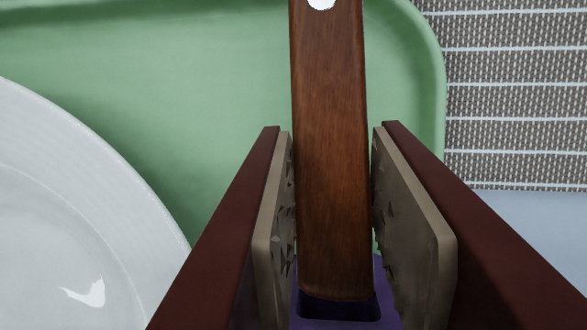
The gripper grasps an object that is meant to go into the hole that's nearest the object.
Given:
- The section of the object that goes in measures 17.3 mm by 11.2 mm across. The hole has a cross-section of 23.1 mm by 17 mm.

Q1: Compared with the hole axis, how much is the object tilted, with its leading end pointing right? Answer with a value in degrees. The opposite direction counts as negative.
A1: +1
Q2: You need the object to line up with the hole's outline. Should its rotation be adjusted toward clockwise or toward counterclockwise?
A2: It should be adjusted toward counterclockwise.
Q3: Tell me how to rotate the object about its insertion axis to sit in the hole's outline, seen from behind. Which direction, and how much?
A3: Counterclockwise, 8 degrees
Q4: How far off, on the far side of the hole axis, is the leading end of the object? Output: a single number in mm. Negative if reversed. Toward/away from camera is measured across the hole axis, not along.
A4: -16
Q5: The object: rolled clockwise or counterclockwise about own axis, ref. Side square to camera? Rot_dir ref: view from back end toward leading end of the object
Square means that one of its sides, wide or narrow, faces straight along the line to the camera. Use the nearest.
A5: clockwise
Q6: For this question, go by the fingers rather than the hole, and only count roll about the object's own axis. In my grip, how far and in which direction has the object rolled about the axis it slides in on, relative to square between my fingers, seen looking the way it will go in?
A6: 13° clockwise
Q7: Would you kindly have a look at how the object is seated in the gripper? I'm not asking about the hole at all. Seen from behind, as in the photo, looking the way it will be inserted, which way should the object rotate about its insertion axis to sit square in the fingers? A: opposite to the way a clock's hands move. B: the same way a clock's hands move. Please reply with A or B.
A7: A
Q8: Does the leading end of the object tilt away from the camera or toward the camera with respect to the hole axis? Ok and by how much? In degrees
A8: toward, 2 degrees
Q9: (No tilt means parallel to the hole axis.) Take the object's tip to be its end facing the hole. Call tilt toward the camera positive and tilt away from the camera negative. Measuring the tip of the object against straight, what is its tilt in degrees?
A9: +2°
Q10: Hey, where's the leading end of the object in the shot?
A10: [337, 292]
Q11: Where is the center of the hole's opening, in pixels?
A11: [337, 301]
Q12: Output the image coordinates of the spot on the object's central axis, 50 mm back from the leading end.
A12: [329, 68]
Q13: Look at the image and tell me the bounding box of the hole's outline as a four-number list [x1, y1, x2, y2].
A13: [292, 283, 382, 322]
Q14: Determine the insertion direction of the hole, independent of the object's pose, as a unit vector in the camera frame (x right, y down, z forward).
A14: [0.05, 0.98, 0.17]
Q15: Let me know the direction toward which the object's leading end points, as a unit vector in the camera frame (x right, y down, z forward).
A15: [0.05, 0.99, 0.14]
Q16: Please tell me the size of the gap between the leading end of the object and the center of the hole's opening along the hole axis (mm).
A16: 12 mm
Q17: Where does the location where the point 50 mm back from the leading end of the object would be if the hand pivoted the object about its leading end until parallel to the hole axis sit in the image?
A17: [331, 66]
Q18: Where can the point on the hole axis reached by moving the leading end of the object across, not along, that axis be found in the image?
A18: [336, 260]
